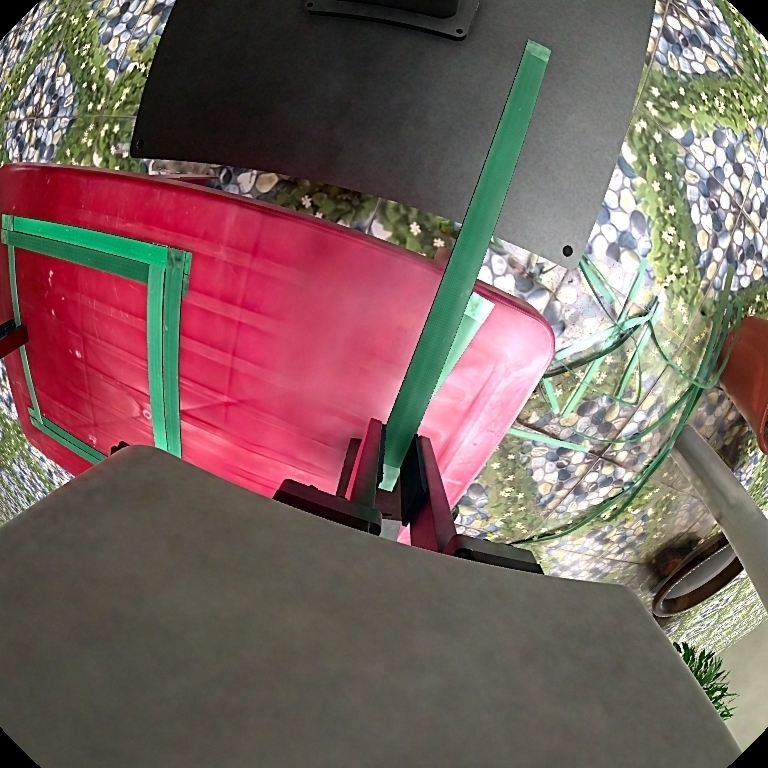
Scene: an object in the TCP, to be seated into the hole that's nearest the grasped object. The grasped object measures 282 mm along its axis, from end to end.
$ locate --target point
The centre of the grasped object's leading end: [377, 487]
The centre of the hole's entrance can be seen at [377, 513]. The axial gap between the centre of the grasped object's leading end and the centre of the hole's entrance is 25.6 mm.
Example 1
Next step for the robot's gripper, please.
Swing the object's tail end 12.8 degrees to the left and 18.5 degrees nearer to the camera, pivoting on its leading end. Move the object 2.2 mm to the right and 3.6 mm further from the camera. Then push it straight in.
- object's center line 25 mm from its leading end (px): [394, 445]
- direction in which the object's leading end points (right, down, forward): [-0.35, 0.92, 0.18]
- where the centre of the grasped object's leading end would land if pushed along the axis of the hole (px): [373, 517]
